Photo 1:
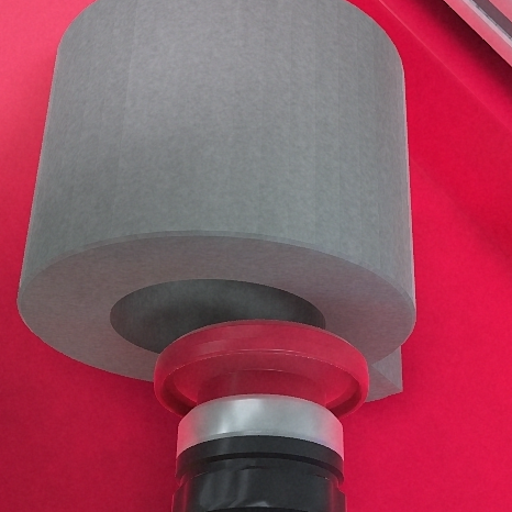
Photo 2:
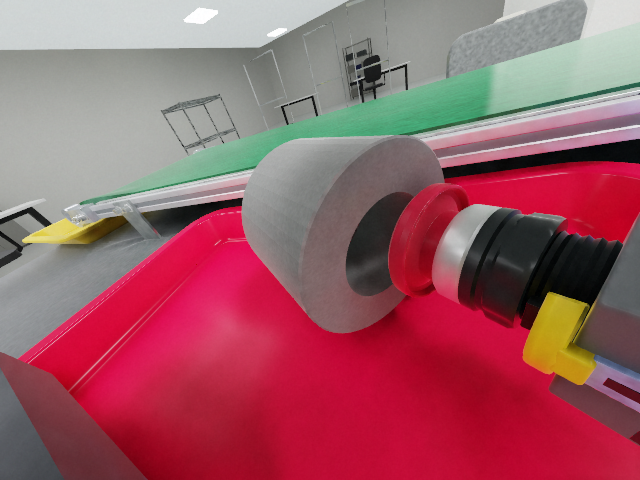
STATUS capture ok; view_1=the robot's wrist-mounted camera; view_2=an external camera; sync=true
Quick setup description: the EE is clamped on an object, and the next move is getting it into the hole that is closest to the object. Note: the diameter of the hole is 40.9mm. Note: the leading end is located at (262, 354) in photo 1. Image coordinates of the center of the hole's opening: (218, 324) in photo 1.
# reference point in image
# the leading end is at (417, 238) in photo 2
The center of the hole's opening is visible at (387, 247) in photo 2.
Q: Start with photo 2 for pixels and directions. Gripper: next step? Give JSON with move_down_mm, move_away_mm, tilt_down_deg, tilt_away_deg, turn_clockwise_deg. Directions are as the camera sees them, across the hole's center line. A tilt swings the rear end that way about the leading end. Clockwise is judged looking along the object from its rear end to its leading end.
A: {"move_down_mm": 7.2, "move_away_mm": -4.8, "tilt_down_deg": 3, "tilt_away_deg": 2, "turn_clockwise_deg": 0}
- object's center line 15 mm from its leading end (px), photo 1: (260, 432)
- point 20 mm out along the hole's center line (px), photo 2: (441, 272)
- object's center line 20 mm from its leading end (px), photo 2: (482, 258)
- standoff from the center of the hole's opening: 6 mm
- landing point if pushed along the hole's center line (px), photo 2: (402, 232)
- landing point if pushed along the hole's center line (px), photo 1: (263, 322)
